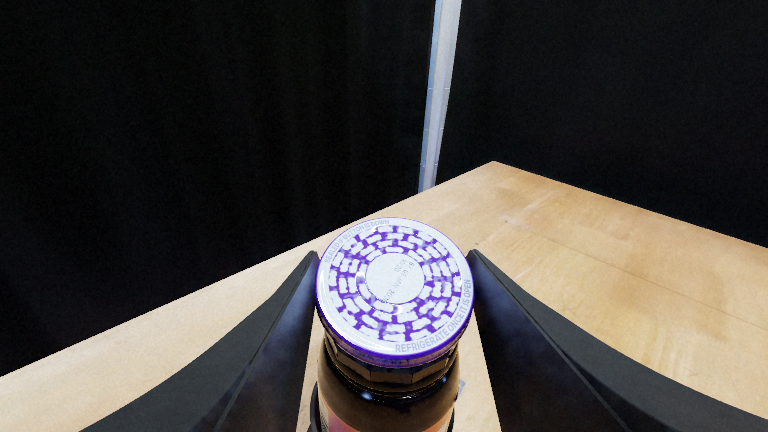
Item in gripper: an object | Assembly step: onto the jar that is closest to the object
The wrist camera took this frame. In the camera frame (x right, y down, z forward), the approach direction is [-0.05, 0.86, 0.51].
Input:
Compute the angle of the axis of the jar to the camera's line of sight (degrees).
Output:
43 degrees
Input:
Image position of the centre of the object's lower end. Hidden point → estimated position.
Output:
(394, 285)
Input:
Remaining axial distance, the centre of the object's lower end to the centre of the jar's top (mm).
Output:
15 mm
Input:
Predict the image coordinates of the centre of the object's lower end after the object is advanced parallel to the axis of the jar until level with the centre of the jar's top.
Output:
(391, 310)
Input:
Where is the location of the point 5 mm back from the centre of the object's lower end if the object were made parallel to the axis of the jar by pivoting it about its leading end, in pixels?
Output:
(394, 276)
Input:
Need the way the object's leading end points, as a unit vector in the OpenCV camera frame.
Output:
[-0.04, 0.68, 0.74]
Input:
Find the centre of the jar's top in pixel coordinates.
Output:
(393, 311)
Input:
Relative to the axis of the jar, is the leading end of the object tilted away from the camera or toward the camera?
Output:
away
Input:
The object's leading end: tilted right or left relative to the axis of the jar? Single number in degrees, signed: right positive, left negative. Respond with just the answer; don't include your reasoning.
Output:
-1
